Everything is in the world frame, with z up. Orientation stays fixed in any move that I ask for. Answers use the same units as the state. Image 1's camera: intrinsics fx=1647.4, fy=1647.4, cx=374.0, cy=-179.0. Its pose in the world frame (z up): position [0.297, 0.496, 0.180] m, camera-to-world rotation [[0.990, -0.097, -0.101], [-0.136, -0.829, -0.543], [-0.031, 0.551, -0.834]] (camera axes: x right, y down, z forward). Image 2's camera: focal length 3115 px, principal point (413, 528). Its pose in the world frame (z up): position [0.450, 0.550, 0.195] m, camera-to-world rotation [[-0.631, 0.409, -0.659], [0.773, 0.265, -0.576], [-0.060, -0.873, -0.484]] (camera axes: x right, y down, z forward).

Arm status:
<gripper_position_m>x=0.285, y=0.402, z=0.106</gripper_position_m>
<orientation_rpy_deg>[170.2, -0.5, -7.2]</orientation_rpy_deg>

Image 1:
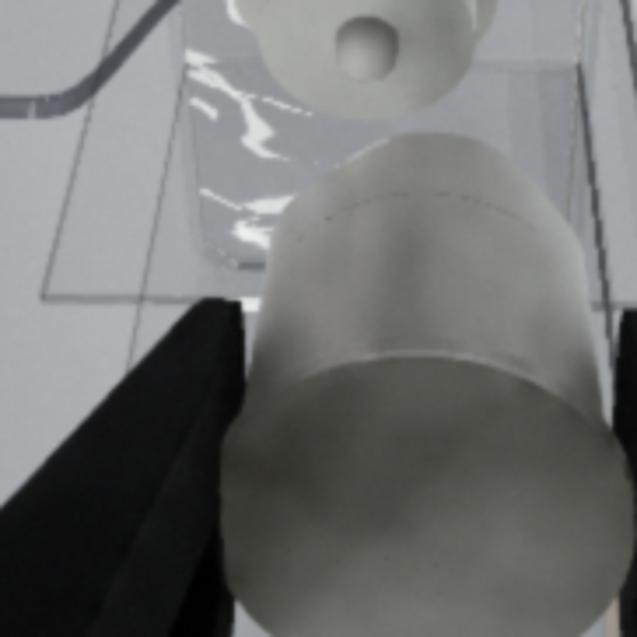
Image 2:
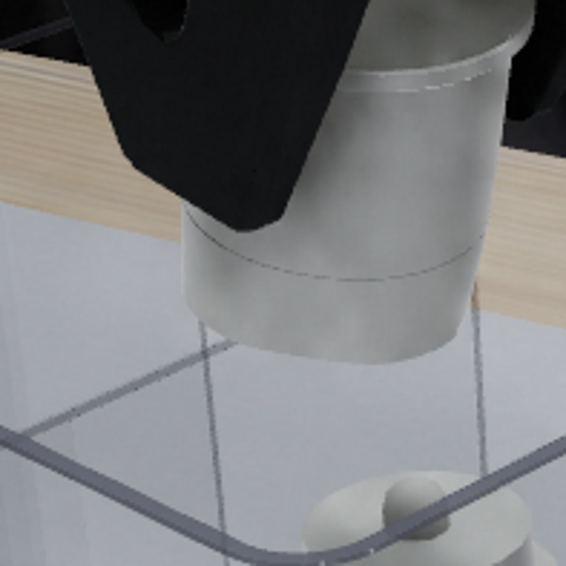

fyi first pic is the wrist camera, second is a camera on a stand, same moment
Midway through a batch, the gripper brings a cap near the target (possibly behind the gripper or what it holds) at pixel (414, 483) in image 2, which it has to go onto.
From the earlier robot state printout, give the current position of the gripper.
x=0.285, y=0.402, z=0.106
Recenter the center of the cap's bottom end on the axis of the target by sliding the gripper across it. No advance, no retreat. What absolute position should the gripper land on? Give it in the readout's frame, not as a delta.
x=0.280, y=0.405, z=0.106
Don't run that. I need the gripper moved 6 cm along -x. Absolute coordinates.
x=0.225, y=0.402, z=0.106
